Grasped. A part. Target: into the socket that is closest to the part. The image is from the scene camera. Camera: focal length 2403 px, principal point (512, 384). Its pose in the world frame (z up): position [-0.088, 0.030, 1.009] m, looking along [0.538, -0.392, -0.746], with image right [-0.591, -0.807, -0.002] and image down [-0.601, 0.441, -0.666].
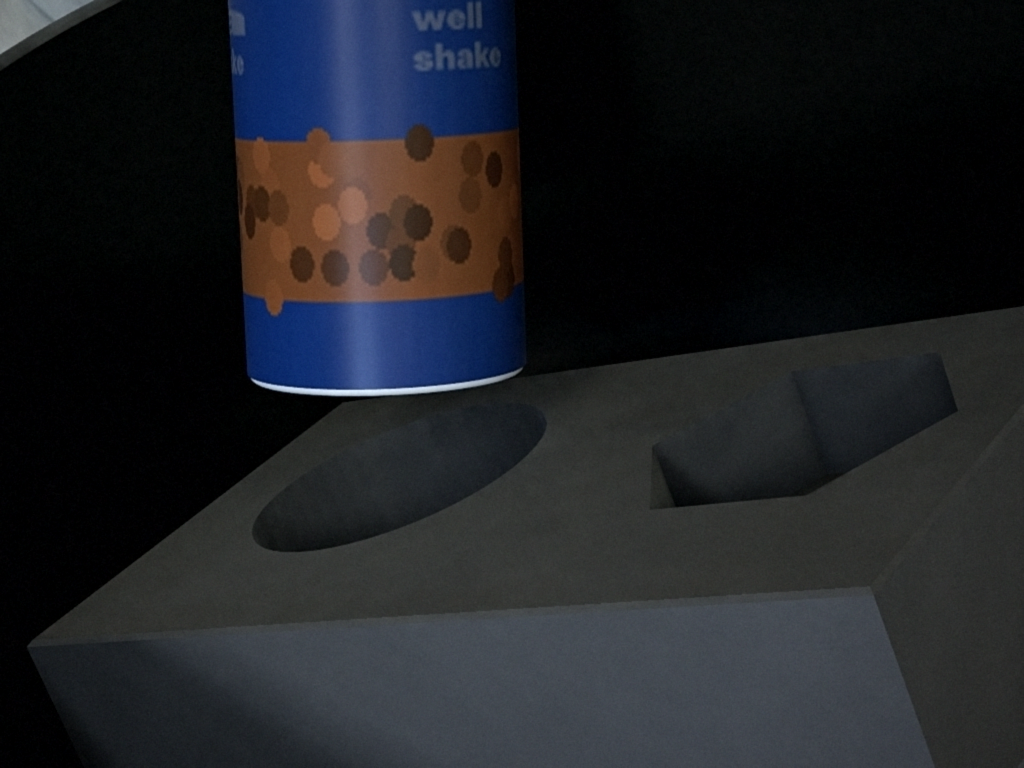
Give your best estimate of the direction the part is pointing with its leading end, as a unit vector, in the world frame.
[-0.53, 0.35, -0.78]
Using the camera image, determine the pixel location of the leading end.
(387, 373)
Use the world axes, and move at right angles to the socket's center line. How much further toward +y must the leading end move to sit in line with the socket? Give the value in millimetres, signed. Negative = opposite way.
3
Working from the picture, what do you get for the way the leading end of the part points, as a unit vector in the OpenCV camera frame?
[0.03, 0.99, 0.16]
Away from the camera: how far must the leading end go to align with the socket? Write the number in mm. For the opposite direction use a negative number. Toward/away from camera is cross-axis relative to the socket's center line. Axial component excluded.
2
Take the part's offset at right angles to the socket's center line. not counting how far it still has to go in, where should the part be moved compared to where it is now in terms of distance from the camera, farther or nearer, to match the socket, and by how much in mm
farther, 2 mm
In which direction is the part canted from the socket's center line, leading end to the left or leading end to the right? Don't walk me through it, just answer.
left
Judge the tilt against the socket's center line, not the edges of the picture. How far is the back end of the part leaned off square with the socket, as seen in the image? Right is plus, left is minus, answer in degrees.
20°
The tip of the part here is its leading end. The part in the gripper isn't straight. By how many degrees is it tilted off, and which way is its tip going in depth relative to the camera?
5°, tip toward the camera
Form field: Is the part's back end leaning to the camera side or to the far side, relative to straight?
The back end leans 5° to the far side.
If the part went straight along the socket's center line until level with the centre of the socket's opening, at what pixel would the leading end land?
(426, 467)
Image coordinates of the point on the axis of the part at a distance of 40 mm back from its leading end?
(375, 82)
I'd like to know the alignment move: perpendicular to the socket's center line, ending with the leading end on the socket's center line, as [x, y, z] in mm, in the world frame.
[2.6, 2.9, -1.9]
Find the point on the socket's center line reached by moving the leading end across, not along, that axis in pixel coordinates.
(360, 381)
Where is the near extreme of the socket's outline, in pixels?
(417, 521)
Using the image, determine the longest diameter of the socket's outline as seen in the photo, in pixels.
317 px
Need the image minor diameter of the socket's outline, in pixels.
94 px
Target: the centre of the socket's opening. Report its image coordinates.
(398, 474)
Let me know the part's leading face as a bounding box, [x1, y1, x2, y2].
[248, 352, 526, 397]
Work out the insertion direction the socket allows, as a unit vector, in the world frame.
[-0.59, 0.00, -0.80]
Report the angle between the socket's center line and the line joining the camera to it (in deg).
73°
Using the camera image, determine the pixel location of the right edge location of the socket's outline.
(544, 414)
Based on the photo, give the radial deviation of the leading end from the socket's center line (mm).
4 mm
